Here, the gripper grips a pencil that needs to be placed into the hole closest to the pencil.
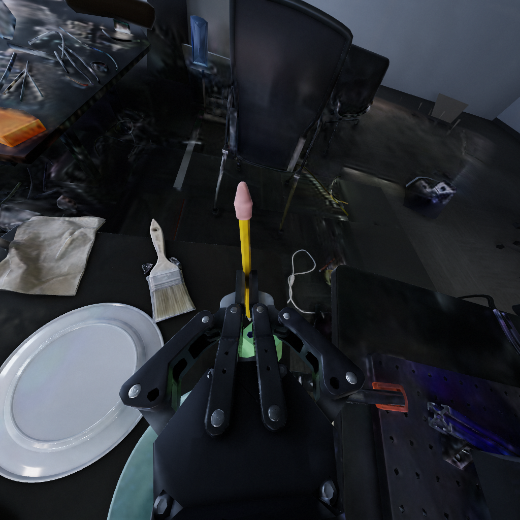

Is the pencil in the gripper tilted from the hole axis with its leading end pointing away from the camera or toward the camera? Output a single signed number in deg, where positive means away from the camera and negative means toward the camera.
12
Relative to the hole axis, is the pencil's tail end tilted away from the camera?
No
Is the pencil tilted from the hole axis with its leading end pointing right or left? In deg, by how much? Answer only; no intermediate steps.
1 deg left
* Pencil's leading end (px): (249, 321)
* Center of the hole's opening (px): (250, 334)
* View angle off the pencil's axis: 30 deg
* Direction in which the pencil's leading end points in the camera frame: [-0.01, 0.75, 0.66]
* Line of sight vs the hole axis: 38 deg
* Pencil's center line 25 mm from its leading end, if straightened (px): (248, 306)
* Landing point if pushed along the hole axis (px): (250, 334)
